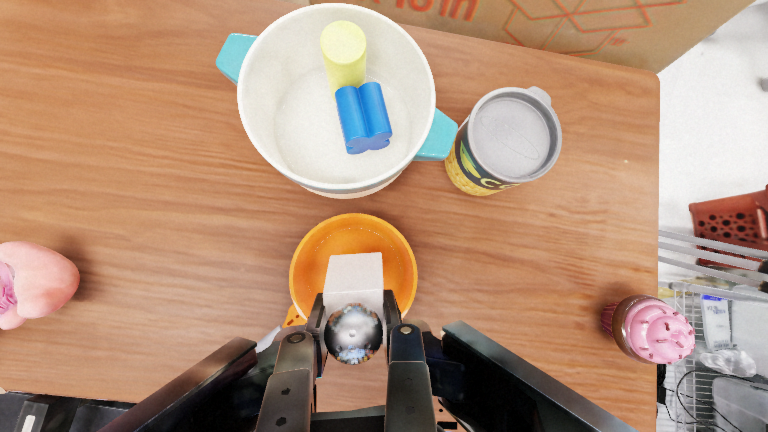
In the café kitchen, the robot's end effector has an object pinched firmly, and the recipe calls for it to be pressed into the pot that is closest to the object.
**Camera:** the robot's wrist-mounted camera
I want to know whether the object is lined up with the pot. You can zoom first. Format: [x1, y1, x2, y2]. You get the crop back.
[230, 180, 470, 420]
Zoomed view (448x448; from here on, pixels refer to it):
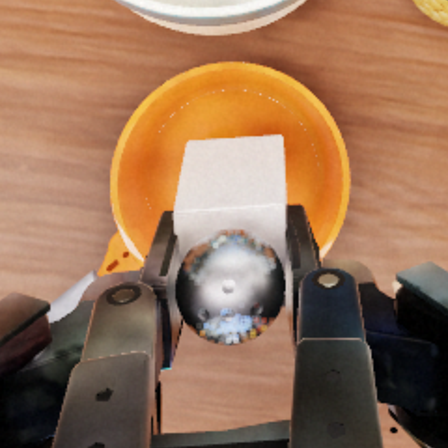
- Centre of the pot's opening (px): (232, 180)
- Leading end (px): (238, 182)
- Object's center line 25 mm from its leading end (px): (236, 211)
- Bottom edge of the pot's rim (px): (231, 297)
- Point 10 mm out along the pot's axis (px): (231, 183)
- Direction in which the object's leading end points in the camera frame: [-0.07, -0.14, 0.99]

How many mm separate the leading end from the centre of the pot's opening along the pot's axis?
Unclear from nearly end-on: probably 0 to 13 mm. A look from the side would settle it.
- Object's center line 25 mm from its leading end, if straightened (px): (236, 191)
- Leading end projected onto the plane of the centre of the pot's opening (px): (238, 181)

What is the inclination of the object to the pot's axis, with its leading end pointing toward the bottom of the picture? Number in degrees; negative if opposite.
-14

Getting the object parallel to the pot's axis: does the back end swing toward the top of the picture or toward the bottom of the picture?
Up

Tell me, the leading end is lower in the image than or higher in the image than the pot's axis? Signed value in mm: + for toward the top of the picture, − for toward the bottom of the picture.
-0.3

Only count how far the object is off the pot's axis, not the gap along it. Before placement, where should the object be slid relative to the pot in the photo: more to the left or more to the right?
It should be slid more to the left.
